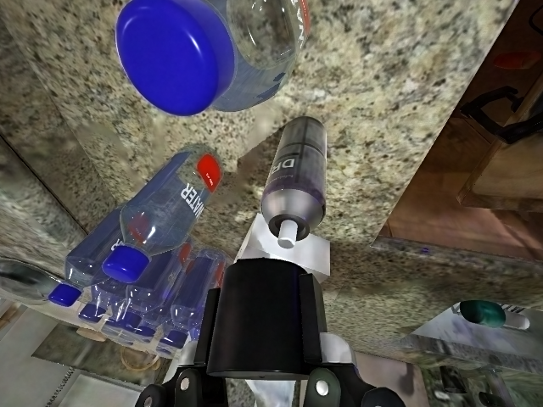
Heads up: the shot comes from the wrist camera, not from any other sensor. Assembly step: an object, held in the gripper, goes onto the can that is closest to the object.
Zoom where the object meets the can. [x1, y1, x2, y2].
[180, 190, 350, 360]
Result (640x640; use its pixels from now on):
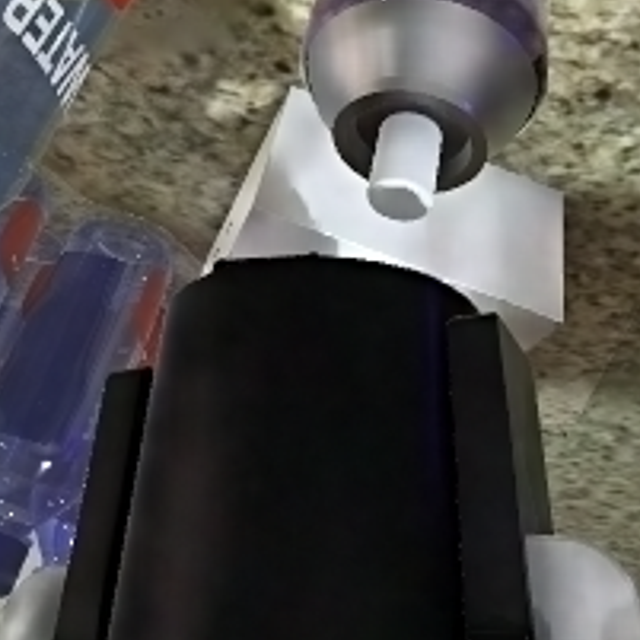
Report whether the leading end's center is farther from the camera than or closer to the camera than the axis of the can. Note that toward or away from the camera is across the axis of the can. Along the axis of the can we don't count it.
farther
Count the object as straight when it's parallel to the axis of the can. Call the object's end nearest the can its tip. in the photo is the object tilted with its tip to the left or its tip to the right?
left
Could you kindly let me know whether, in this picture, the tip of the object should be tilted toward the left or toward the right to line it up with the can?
The tip should be tilted toward the right.
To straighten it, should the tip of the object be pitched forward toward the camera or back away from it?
The tip should be pitched back away from the camera.
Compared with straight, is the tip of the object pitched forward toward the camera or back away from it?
The tip is pitched forward toward the camera.
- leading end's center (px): (324, 330)
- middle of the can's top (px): (398, 204)
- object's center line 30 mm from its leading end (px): (315, 541)
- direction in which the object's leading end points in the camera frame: [0.02, -0.75, 0.67]
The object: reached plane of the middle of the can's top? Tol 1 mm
no
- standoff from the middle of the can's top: 24.1 mm
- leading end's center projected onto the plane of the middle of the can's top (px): (350, 209)
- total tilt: 10 degrees
